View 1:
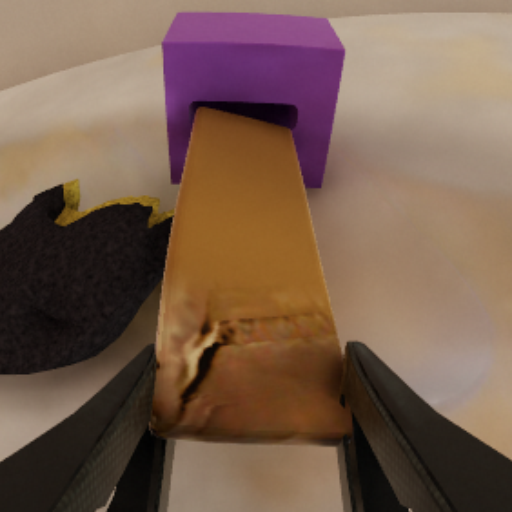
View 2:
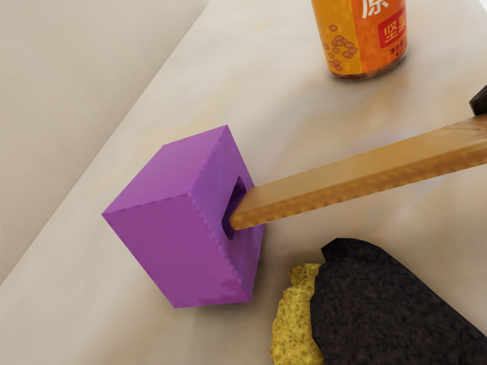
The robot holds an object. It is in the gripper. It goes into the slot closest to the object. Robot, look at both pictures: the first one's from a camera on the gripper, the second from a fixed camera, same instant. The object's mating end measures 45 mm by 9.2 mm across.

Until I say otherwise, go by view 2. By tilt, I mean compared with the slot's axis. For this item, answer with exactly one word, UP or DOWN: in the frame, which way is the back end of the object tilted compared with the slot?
UP
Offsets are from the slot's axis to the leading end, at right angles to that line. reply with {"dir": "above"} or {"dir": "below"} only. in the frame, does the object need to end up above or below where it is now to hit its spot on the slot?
{"dir": "above"}
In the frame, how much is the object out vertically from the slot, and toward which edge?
2.4 mm, toward the bottom edge
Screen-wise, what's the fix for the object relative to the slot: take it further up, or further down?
Take it further up on the screen.
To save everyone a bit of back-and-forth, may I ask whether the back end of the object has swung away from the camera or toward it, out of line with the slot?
Toward
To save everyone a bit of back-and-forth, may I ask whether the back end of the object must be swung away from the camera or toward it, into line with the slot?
Away
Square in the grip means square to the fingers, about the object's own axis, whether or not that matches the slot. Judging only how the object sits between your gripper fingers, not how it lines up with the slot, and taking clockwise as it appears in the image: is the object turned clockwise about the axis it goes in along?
Yes
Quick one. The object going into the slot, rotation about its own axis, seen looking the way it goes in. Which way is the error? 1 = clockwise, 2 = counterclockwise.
1
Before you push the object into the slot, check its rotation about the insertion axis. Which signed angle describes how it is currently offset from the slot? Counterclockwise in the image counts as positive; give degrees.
-14°
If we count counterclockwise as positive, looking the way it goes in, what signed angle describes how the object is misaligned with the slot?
-14°
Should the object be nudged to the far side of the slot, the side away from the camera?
No
